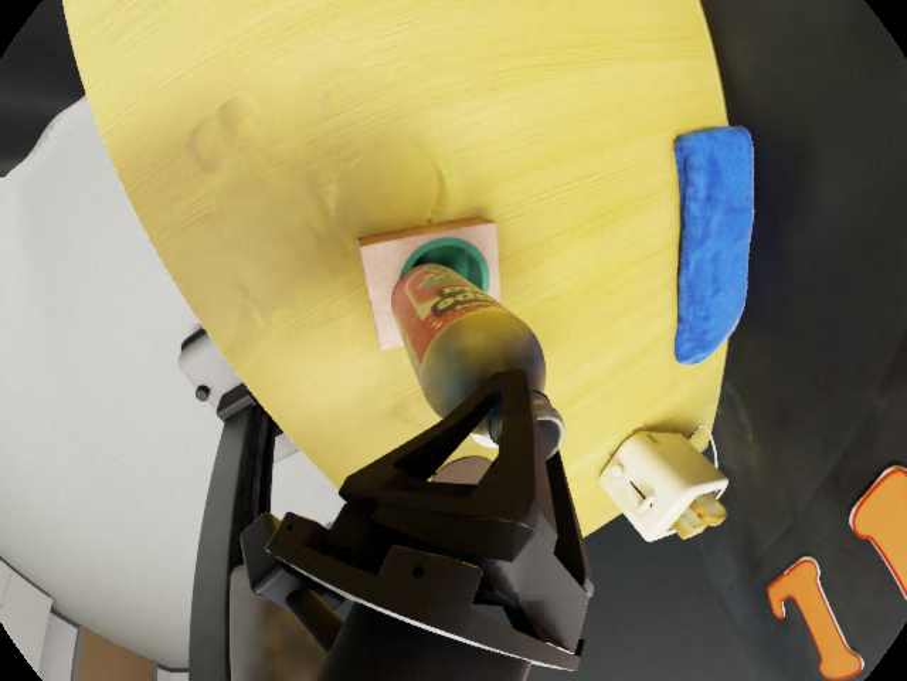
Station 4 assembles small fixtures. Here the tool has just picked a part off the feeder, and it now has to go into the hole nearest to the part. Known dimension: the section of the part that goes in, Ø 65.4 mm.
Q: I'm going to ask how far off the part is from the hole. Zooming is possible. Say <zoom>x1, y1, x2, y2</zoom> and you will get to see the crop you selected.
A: <zoom>270, 220, 540, 490</zoom>
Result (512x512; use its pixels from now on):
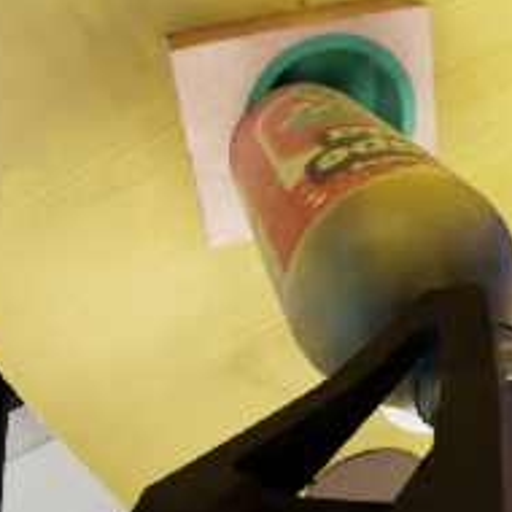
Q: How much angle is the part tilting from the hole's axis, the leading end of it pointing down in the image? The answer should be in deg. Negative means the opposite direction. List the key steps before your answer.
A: Leading end at (301, 154)
50 mm back along its center line: (329, 190)
If it were straight, that would be at (335, 200)
The difference has a component of 11.1 px up in the image
At about 2.39 px/mm, that's 11.1 / 2.39 = 4.6 mm
Its rear end leans asin(4.6 / 50) = 5° that way, so its leading end points down in the image
=> 5
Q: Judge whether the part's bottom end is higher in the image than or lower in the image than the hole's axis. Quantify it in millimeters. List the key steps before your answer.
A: Leading end at (301, 154), hole at (332, 122)
Gap along the axis ≈ 5.5 mm
Pushed straight in, it lands at (298, 150)
Its miss has a component of 24.0 px down in the image
Scale that way ≈ 2.08 px/mm
Offset = 24.0 / 2.08 = 11.5 mm
=> Lower, 11.5 mm
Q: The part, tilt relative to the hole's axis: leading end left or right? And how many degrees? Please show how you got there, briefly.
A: Leading end at (301, 154)
50 mm back along its center line: (329, 190)
If it were straight, that would be at (335, 200)
The difference has a component of 6.2 px left
At about 2.55 px/mm, that's 6.2 / 2.55 = 2.4 mm
Its rear end leans asin(2.4 / 50) = 3° that way, so its leading end points right
=> Right, 3°
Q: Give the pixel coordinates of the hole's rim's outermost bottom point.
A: (333, 190)
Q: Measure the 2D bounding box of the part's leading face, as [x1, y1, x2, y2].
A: [228, 82, 372, 222]
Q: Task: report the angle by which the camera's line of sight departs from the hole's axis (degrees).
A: 25°
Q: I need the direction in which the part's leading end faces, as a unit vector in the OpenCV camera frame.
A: [-0.27, -0.37, 0.89]
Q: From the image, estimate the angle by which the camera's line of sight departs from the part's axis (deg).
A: 20°
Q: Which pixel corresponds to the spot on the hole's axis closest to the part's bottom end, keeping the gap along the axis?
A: (336, 126)
